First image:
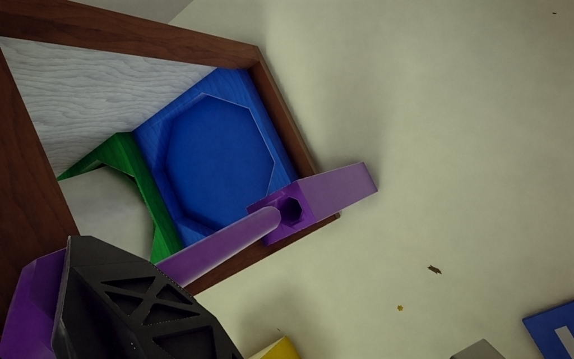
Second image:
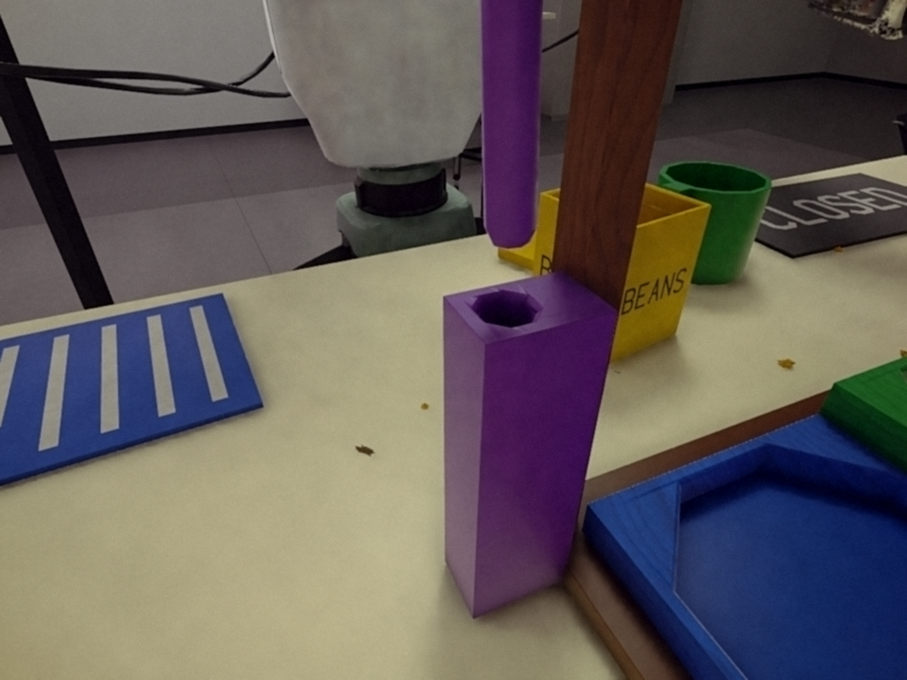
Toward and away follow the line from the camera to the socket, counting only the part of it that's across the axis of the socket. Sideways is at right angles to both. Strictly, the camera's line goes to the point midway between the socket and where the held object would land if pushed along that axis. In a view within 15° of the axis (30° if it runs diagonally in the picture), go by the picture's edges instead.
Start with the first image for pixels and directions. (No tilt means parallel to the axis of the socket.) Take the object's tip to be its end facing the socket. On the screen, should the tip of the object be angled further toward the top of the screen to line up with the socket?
No
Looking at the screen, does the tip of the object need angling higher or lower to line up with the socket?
Lower
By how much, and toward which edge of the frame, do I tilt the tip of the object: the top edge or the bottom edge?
4° toward the bottom edge
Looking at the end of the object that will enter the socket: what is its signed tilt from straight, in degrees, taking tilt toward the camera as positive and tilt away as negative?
-2°
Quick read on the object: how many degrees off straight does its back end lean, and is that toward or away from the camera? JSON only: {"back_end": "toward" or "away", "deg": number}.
{"back_end": "toward", "deg": 2}
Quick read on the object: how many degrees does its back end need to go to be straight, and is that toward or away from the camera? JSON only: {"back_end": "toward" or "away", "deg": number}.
{"back_end": "away", "deg": 2}
